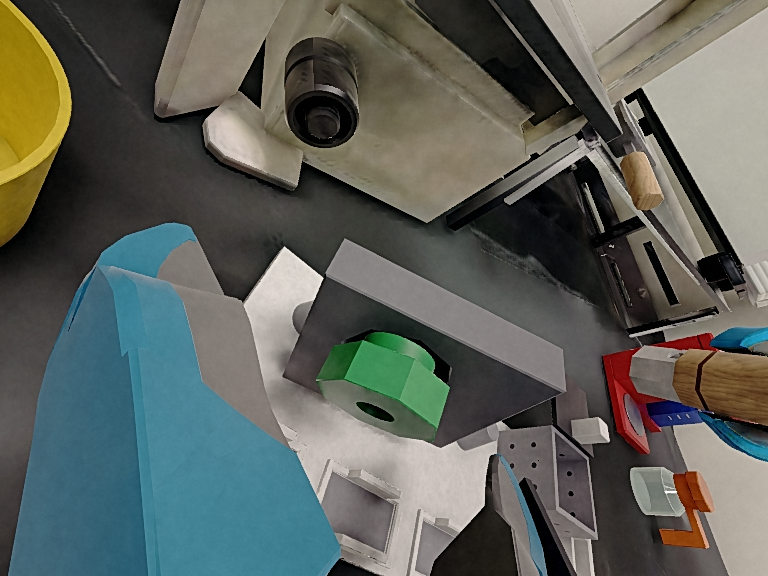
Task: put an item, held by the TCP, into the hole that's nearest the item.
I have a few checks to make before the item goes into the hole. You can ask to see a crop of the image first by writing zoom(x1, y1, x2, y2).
zoom(290, 190, 540, 440)
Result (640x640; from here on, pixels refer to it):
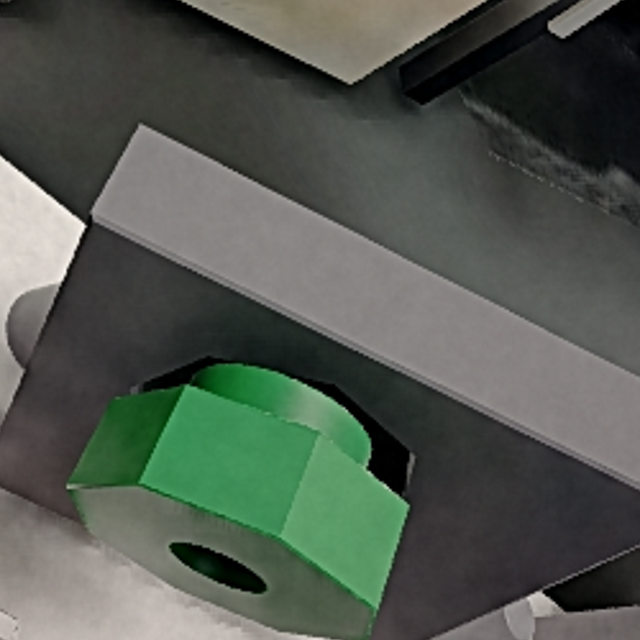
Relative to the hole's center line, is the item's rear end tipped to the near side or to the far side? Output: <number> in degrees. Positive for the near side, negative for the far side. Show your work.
Leading end at [279, 418]
20 mm back along its center line: [226, 546]
If it were straight, that would be at [242, 544]
The difference has a component of 9.5 px to the far side
At about 3.25 px/mm, that's 9.5 / 3.25 = 2.9 mm
Its rear end leans asin(2.9 / 20) = 8° that way, so its leading end points to the near side
Answer: -8
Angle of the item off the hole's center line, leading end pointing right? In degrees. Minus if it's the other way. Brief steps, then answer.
Leading end at [279, 418]
20 mm back along its center line: [226, 546]
If it were straight, that would be at [242, 544]
The difference has a component of 15.1 px left
At about 7.6 px/mm, that's 15.1 / 7.6 = 2.0 mm
Its rear end leans asin(2.0 / 20) = 6° that way, so its leading end points right
Answer: 6
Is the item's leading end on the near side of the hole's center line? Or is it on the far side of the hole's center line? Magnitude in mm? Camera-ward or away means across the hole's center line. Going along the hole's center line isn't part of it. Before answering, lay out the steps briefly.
Leading end at [279, 418], hole at [267, 453]
Gap along the axis ≈ 4.4 mm
Pushed straight in, it lands at [286, 393]
Its miss has a component of 62.5 px to the near side
Scale that way ≈ 3.42 px/mm
Offset = 62.5 / 3.42 = 18.3 mm
Answer: 18.3 mm to the near side
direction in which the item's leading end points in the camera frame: [0.38, -0.76, 0.53]
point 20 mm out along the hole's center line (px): [233, 567]
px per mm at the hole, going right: 6.1
